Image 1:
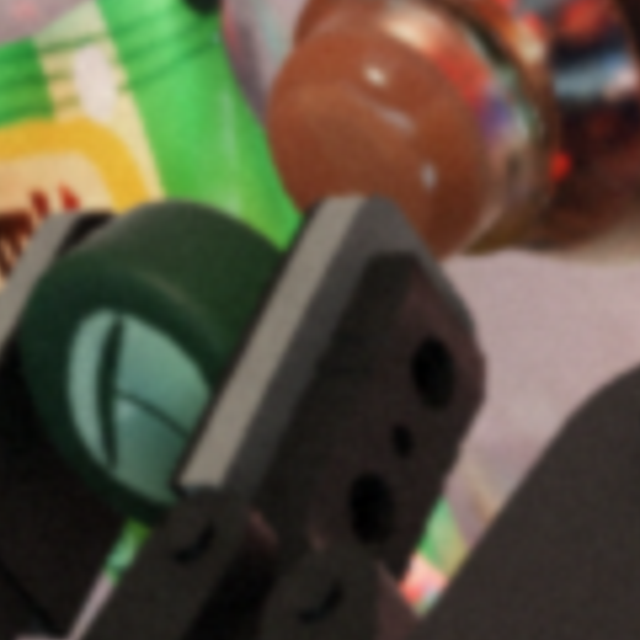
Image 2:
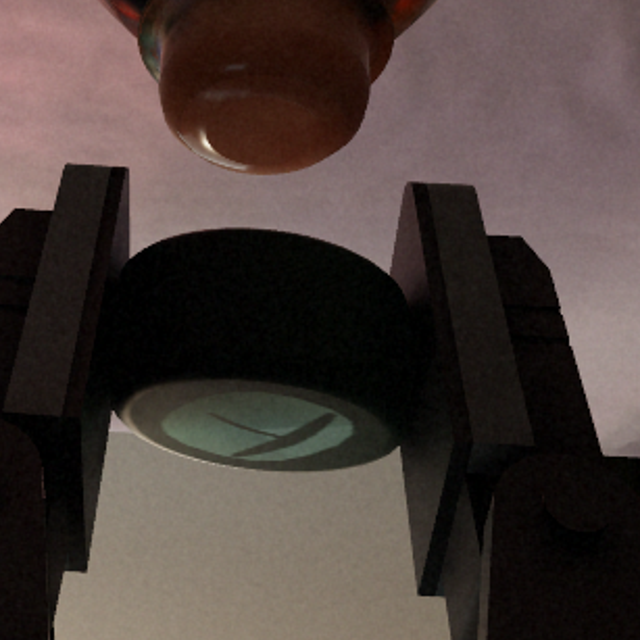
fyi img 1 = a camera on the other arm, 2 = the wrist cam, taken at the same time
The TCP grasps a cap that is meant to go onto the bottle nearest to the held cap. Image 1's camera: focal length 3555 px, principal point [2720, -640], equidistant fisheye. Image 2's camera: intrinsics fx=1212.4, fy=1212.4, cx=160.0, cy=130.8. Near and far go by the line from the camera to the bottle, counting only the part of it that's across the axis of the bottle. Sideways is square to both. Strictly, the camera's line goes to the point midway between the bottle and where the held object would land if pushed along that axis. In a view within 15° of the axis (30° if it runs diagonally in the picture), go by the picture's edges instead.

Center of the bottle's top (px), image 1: [344, 179]
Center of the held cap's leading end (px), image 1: [233, 337]
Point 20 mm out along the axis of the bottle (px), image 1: [235, 278]
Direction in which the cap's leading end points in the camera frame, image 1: [-0.03, -0.21, 0.98]
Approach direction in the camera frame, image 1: [-0.01, -0.29, 0.96]
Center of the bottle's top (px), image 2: [263, 133]
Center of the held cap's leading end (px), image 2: [260, 287]
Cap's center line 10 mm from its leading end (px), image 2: [256, 376]
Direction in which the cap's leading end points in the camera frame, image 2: [0.09, -0.84, 0.54]
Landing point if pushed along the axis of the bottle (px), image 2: [261, 112]
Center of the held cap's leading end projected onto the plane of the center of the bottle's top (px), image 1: [362, 215]
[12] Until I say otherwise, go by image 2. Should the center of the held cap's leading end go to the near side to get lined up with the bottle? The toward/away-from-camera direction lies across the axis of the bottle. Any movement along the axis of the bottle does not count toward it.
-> No
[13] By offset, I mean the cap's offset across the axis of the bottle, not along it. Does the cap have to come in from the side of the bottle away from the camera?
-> No
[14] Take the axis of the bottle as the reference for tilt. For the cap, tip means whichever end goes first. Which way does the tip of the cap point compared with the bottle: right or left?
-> Right
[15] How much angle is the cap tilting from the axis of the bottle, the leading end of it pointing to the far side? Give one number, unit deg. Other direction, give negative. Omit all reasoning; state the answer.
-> -4
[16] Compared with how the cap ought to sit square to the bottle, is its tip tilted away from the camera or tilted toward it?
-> Toward it
